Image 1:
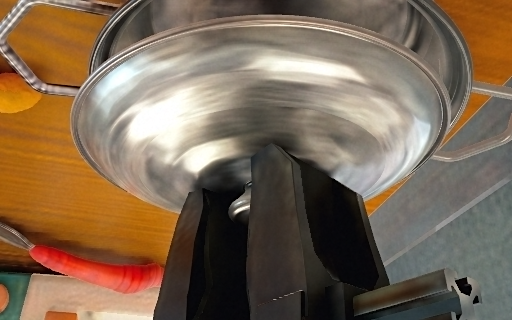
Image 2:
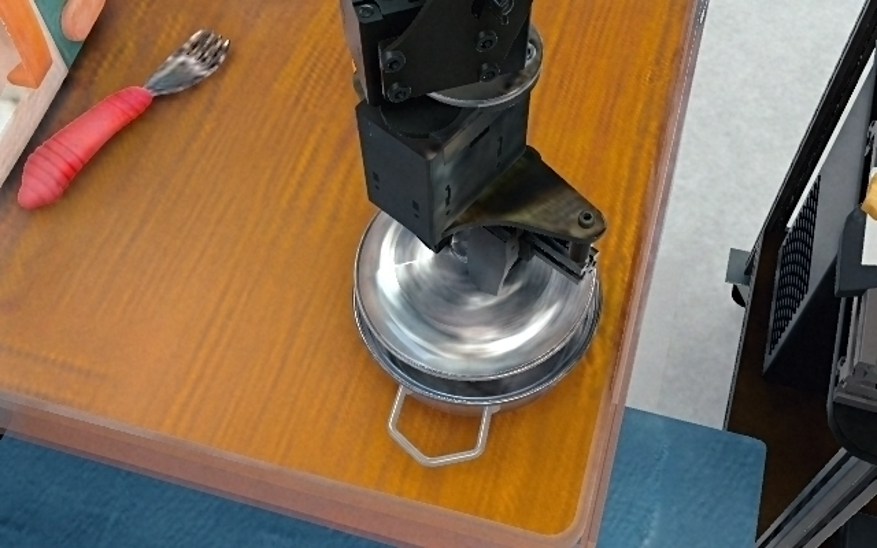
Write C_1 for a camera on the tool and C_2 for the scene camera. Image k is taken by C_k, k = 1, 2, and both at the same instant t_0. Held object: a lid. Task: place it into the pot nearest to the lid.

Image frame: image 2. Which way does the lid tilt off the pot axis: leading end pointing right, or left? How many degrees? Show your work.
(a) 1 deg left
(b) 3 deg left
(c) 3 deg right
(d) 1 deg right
Leading end at (476, 270)
10 mm back along its center line: (475, 257)
If it were straight, that would be at (476, 256)
The difference has a component of 1.3 px left
At about 2.59 px/mm, that's 1.3 / 2.59 = 0.5 mm
Its tail end leans asin(0.5 / 10) = 3° that way, so its leading end points right
Answer: c
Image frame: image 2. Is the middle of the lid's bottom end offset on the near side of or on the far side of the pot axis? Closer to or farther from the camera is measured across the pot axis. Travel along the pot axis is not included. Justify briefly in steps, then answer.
Image 2: leading end at (476, 270), pot at (476, 289)
Image 1: leading end at (261, 134), pot at (277, 108)
Let g be the gap along the axis, d the offset away from image 2's camera, and s the offset to the right in image 2
s ≈ 0.1 mm
In image 2 it looks 7.9 mm out along the axis: 0.5 g + 0.87 d = 7.9
In image 1 it looks 6.8 mm out along the axis: 0.81 g - 0.02 d - 0.59 s = 6.8
Solving: g = 8.6 mm, d = 4.2 mm
Answer: Far side
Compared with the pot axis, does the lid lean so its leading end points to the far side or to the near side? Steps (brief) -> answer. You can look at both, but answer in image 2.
Leading end at (476, 270)
10 mm back along its center line: (475, 257)
If it were straight, that would be at (476, 256)
The difference has a component of 1.1 px to the near side
At about 2.2 px/mm, that's 1.1 / 2.2 = 0.5 mm
Its tail end leans asin(0.5 / 10) = 3° that way, so its leading end points to the far side
Answer: Far side
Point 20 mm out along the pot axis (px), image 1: (277, 172)
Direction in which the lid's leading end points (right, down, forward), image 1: [-0.02, -0.88, 0.47]
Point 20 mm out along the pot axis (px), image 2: (476, 263)
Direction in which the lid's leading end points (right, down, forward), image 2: [0.09, 0.47, 0.88]
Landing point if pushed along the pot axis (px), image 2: (476, 281)
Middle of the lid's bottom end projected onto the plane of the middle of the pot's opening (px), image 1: (262, 108)
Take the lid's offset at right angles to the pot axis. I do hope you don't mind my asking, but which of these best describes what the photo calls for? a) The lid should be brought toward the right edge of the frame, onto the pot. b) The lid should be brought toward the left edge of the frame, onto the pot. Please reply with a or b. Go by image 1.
a
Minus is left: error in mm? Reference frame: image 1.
-4.1 mm
